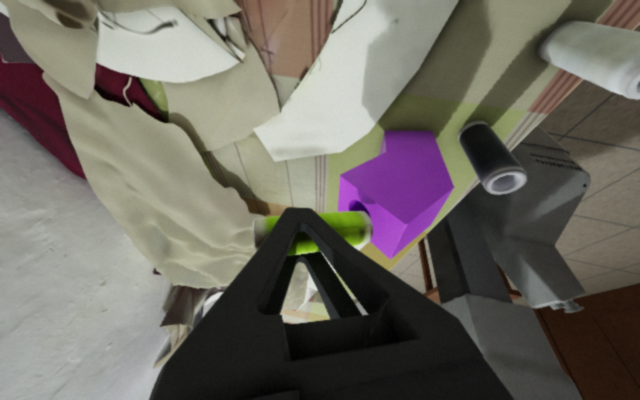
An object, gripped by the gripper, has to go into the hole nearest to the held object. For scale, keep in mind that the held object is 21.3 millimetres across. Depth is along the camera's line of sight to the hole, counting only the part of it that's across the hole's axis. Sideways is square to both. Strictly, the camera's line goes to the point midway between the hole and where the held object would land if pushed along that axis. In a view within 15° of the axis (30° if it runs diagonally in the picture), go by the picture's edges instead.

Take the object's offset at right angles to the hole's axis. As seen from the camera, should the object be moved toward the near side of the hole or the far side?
far

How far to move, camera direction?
12 mm away from the camera.

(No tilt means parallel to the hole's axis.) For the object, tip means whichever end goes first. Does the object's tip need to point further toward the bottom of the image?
No
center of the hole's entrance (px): [359, 213]
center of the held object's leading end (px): [363, 227]
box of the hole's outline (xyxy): [348, 199, 371, 227]
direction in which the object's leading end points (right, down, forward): [0.93, -0.04, 0.37]
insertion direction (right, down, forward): [0.80, -0.43, 0.41]
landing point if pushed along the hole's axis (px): [375, 219]
